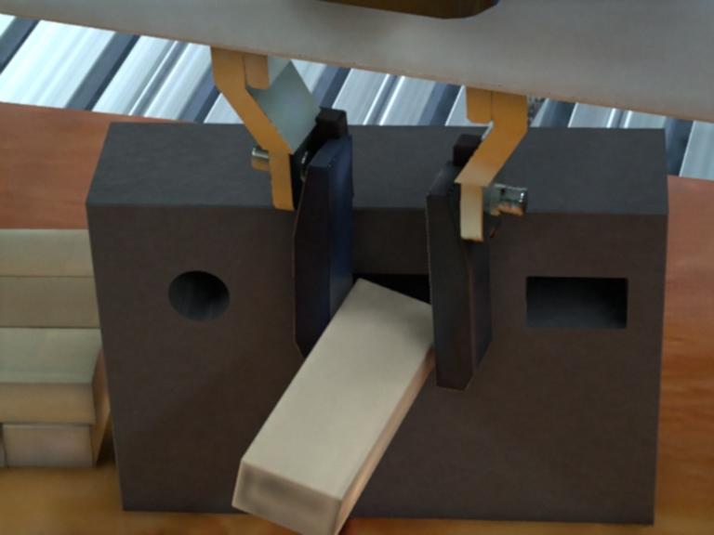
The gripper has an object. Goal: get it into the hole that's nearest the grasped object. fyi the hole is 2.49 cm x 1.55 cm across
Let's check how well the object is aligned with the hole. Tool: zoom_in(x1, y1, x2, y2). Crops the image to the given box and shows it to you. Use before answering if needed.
zoom_in(240, 165, 610, 535)
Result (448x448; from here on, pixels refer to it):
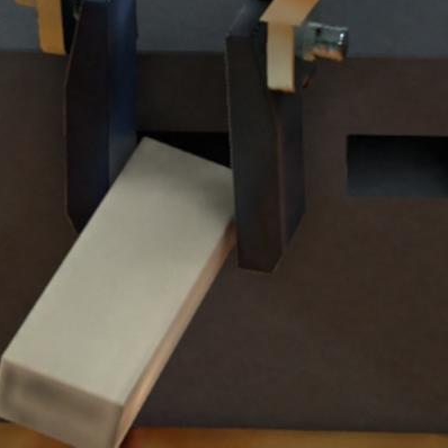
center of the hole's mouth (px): (177, 162)
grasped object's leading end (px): (192, 184)
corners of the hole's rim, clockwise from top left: (114, 130), (238, 132), (239, 194), (118, 192)

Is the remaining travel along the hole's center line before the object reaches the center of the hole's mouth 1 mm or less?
no
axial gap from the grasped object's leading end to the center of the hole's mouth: 8.5 mm
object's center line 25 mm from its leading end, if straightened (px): (184, 259)
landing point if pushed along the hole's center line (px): (195, 159)

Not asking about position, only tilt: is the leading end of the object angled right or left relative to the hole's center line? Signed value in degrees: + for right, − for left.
15

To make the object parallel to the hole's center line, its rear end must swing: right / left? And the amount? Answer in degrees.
15° right

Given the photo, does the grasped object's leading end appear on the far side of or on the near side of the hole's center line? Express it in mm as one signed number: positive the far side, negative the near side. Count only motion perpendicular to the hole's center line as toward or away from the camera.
-1.3

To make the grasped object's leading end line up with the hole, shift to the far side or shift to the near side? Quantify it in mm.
1.3 mm to the far side

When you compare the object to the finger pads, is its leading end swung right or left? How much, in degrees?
0°

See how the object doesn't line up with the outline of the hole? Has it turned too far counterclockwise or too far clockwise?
clockwise

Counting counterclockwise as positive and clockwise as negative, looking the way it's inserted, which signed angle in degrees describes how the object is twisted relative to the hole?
-13°

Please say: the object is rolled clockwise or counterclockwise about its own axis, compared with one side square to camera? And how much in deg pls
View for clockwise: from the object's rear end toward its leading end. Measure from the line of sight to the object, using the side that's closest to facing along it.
13° counterclockwise

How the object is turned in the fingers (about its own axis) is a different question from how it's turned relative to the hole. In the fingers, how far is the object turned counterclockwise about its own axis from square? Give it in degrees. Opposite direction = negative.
-14
